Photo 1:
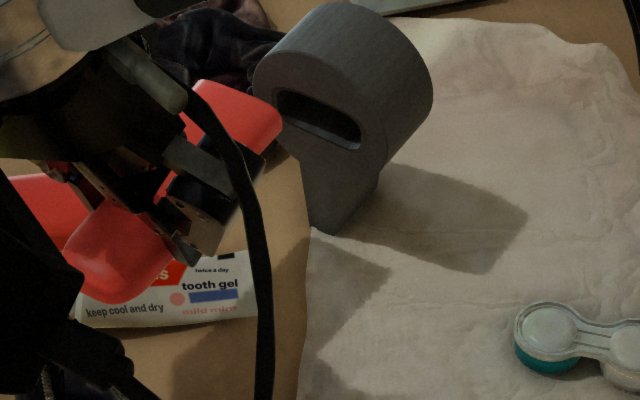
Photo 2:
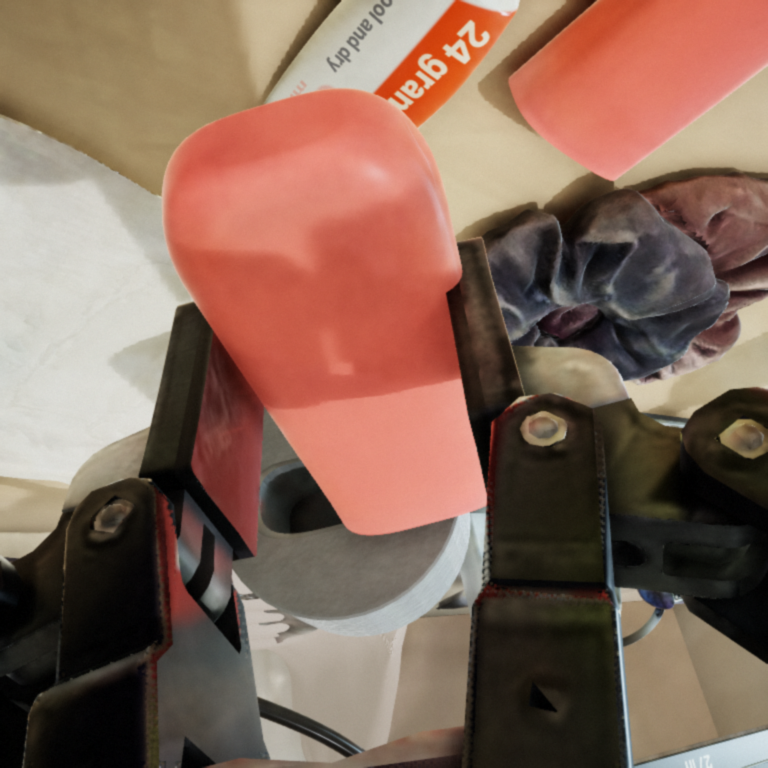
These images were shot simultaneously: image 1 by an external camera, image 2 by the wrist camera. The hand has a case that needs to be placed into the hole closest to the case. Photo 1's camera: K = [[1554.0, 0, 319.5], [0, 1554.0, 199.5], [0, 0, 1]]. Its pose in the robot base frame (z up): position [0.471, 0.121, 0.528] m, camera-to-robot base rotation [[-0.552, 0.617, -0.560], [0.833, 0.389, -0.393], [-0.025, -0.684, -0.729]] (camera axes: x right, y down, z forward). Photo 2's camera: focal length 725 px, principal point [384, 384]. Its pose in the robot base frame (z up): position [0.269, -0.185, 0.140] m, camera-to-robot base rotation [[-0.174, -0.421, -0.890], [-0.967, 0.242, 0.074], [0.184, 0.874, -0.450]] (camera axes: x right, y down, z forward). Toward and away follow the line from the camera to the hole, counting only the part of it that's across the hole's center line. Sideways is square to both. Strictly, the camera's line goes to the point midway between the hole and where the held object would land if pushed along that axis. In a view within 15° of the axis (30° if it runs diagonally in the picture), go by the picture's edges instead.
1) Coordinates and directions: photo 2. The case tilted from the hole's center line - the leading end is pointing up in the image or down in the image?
Down
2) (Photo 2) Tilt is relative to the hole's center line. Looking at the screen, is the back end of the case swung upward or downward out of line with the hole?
upward
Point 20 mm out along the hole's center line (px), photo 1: [291, 146]
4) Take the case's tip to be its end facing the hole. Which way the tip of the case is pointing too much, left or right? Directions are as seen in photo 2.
It points too much to the right.
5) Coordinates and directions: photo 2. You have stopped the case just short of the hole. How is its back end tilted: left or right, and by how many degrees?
Left, 2.5°
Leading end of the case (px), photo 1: [239, 104]
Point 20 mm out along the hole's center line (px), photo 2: [315, 465]
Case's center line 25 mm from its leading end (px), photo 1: [205, 144]
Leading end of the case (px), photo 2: [424, 486]
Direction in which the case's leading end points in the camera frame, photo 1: [0.53, -0.69, 0.50]
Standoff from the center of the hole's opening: 20.4 mm
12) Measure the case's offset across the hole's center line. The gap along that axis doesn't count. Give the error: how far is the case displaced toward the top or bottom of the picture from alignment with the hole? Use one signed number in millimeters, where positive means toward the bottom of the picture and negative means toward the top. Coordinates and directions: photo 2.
+7.1 mm
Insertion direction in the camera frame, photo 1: [0.55, -0.62, 0.56]
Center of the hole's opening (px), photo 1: [318, 118]
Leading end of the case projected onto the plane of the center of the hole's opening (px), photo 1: [267, 76]
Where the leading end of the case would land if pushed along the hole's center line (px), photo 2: [433, 509]
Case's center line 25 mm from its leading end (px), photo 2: [403, 441]
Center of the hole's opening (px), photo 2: [334, 488]
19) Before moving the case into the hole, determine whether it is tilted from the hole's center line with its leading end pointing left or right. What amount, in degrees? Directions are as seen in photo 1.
4.1 degrees left
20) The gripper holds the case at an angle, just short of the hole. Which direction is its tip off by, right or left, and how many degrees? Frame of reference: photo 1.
Left, 4.1 degrees
